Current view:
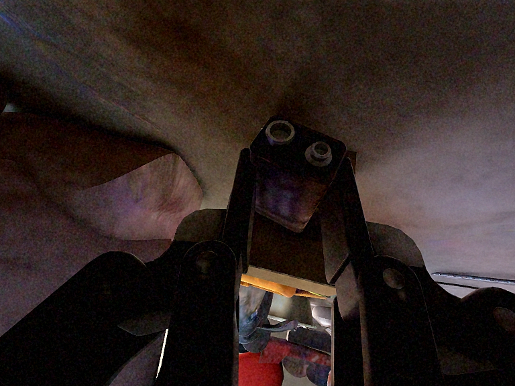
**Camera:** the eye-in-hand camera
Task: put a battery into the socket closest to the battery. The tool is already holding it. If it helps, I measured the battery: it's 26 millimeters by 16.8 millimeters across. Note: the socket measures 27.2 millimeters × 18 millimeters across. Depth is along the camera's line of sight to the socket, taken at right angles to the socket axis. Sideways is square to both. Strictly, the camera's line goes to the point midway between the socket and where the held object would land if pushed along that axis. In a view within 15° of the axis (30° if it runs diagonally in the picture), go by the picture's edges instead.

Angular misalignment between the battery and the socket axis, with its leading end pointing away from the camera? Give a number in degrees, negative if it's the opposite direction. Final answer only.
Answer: 1
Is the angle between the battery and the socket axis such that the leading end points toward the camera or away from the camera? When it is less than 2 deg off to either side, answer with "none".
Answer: none
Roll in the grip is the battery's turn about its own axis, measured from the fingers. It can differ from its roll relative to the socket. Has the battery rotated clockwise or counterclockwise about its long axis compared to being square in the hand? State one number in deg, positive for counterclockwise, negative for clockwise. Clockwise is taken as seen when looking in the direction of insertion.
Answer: -24
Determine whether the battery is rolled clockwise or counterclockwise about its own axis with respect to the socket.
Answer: clockwise
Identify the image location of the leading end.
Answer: (282, 206)
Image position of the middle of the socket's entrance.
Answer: (309, 222)
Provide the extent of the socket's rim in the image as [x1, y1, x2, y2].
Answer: [280, 201, 338, 245]
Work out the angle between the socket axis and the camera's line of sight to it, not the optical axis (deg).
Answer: 24 deg
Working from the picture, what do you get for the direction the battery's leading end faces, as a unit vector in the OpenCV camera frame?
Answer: [-0.01, 0.45, 0.89]
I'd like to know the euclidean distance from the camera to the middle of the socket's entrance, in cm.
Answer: 12.4 cm
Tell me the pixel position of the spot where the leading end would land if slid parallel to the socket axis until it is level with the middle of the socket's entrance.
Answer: (279, 217)
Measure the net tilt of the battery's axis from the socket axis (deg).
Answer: 1 deg
